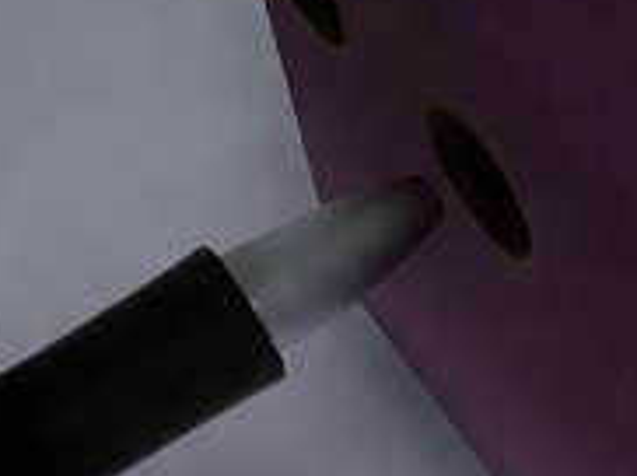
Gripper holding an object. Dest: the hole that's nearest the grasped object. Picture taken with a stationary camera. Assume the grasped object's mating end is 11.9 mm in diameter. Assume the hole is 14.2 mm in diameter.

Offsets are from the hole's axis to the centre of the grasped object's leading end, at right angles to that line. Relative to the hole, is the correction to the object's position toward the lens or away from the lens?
Away from the lens
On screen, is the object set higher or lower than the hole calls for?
higher
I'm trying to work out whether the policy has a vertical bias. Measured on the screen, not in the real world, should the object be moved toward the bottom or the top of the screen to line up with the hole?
Bottom
